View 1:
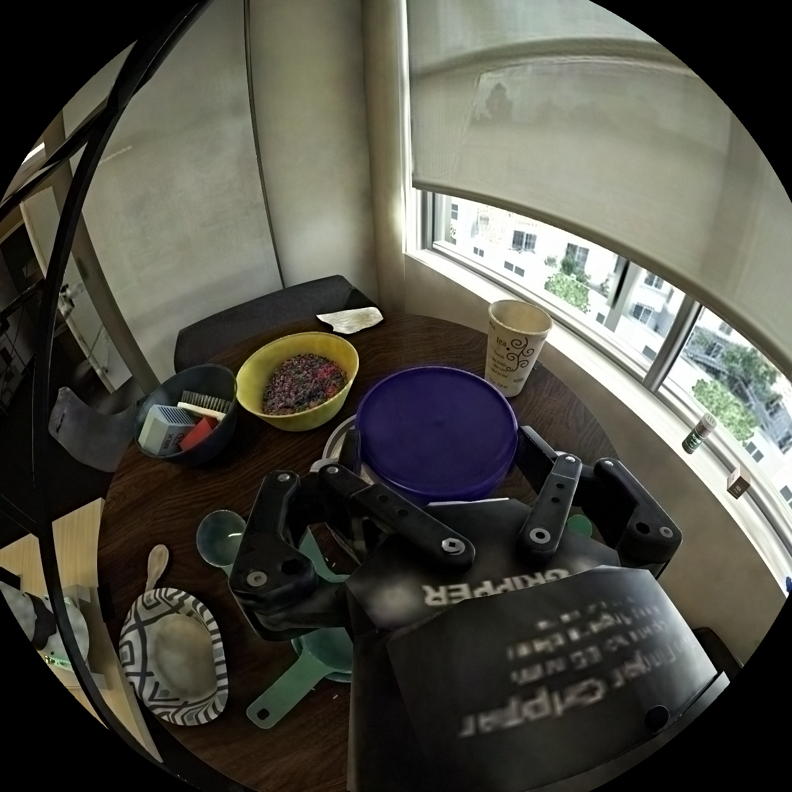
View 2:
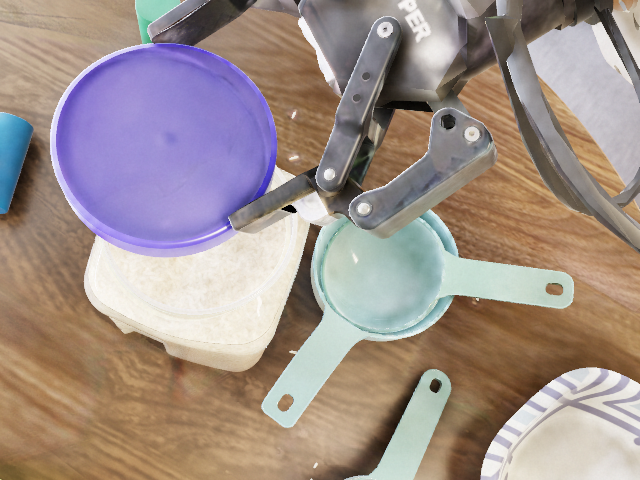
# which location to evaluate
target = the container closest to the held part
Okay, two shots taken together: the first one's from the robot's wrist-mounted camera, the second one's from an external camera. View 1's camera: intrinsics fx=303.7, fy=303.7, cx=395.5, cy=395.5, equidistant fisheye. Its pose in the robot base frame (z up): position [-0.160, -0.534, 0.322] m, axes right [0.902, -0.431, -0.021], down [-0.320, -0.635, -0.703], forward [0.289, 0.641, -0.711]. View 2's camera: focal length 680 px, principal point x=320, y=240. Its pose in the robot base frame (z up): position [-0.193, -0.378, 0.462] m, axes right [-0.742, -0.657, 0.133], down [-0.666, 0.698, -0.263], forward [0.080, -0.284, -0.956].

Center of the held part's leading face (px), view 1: x=436, y=436
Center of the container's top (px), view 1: x=390, y=456
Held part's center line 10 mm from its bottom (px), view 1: x=438, y=426
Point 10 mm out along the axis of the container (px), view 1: x=389, y=447
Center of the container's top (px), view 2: x=200, y=218
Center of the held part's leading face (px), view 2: x=168, y=153
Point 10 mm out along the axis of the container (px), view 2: x=199, y=211
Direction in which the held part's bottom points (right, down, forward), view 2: [-0.15, 0.27, 0.95]
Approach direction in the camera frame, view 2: [-0.13, 0.26, 0.96]
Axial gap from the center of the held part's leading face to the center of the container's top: 15.1 mm
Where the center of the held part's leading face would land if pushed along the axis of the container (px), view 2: x=170, y=166
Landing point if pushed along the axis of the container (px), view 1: x=434, y=450
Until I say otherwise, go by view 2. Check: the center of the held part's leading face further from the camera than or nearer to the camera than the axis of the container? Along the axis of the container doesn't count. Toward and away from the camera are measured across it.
Further
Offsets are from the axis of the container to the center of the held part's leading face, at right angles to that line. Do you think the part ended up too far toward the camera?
No
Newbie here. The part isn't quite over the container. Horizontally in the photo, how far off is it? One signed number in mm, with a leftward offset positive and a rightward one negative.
+9.2 mm
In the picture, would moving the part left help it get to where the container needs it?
No
